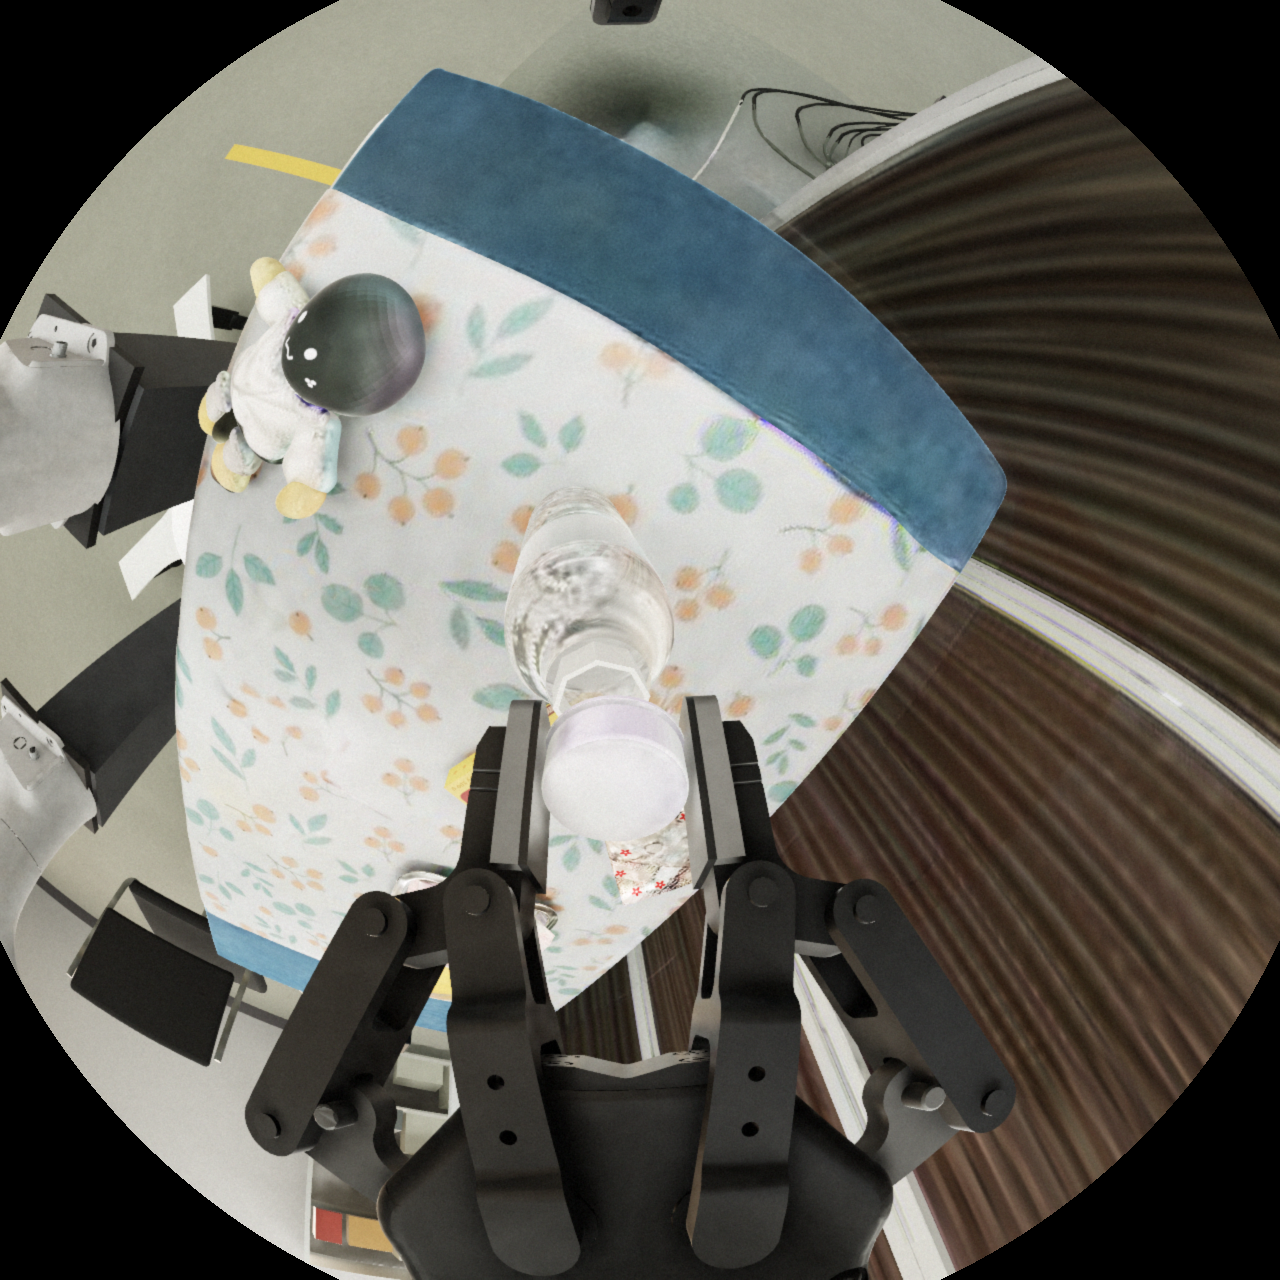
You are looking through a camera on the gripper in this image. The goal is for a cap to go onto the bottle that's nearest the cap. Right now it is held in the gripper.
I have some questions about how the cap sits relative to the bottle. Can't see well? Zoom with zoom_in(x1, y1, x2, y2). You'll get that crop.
zoom_in(500, 570, 740, 810)
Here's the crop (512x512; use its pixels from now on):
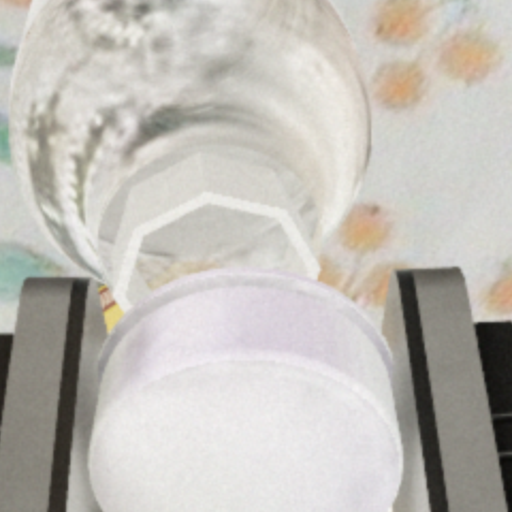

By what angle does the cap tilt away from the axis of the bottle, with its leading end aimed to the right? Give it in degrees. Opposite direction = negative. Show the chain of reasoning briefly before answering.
Leading end at [245, 391]
10 mm back along its center line: [246, 456]
If it were straight, that would be at [257, 456]
The difference has a component of 11.1 px to the left
At about 10.35 px/mm, that's 11.1 / 10.35 = 1.1 mm
Its back end leans asin(1.1 / 10) = 6° that way, so its leading end points to the right
Answer: 6

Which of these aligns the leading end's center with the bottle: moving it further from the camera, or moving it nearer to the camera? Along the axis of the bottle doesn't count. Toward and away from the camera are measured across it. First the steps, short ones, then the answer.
Leading end at [245, 391], bottle at [217, 283]
Gap along the axis ≈ 23.1 mm
Pushed straight on, it lands at [223, 273]
Its miss has a component of 9.4 px nearer to the camera
Scale that way ≈ 6.78 px/mm
Offset = 9.4 / 6.78 = 1.4 mm
Answer: further

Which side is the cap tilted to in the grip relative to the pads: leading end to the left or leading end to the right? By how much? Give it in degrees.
0°

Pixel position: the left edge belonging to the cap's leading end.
[98, 405]

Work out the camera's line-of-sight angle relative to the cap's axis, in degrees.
39
